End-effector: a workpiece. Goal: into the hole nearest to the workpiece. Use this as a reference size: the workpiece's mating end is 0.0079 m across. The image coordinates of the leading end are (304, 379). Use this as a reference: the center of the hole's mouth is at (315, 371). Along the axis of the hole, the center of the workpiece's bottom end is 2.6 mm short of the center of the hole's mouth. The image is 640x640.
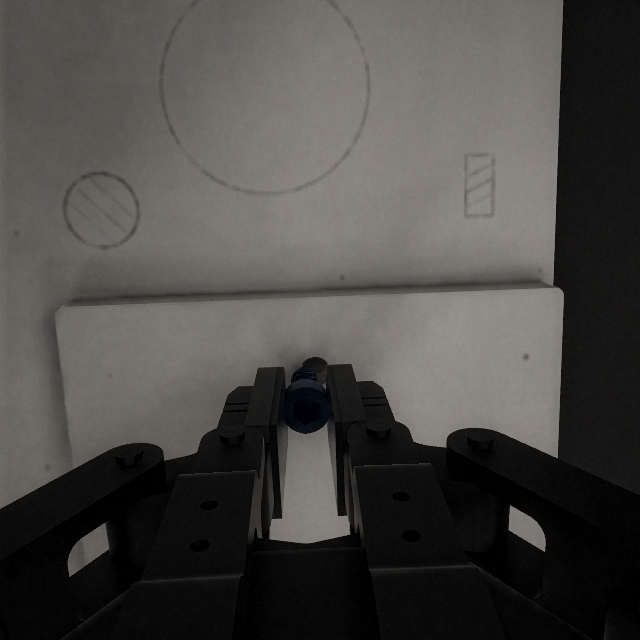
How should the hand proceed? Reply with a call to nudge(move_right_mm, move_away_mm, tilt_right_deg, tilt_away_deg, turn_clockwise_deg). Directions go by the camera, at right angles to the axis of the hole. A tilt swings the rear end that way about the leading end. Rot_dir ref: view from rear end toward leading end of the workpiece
nudge(3.3, -1.6, -1, 0, 0)
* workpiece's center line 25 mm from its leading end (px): (305, 407)
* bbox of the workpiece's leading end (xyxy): [290, 366, 318, 393]
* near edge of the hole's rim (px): (314, 357)
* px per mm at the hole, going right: 3.3
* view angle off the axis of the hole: 15 deg
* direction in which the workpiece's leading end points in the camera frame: [-0.04, -0.18, 0.98]
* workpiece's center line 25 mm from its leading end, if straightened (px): (304, 407)
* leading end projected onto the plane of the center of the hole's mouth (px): (304, 377)
